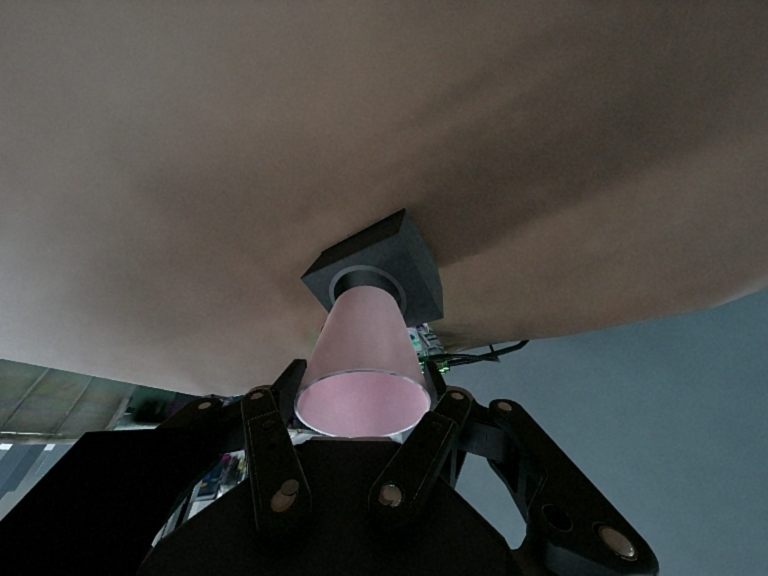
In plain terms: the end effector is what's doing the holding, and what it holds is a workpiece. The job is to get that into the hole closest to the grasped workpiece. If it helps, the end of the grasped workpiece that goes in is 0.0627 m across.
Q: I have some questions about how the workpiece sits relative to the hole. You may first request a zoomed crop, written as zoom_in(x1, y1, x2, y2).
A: zoom_in(210, 240, 430, 460)
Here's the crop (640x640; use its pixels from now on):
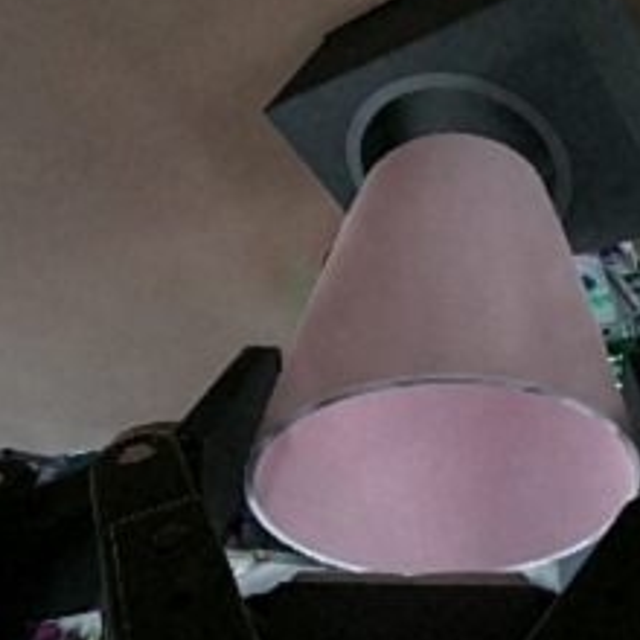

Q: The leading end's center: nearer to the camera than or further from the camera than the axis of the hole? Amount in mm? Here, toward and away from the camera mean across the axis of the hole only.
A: Nearer, 4.7 mm

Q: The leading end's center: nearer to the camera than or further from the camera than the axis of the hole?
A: Nearer

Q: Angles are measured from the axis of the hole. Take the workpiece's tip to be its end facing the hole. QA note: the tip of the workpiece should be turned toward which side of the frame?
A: Right

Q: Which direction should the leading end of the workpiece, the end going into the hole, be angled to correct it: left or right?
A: right
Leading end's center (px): x=454, y=204
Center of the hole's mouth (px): x=456, y=174
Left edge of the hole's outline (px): x=361, y=138
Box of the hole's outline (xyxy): [360, 87, 556, 248]
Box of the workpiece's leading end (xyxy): [362, 130, 544, 267]
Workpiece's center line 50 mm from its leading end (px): x=451, y=346
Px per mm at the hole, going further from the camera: 2.4
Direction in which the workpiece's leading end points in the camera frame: [-0.05, -0.59, 0.81]
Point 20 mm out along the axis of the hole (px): x=440, y=216
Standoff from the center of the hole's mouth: 18.2 mm
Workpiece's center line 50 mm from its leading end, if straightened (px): x=403, y=342
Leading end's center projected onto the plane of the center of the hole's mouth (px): x=468, y=167
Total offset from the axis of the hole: 5.3 mm
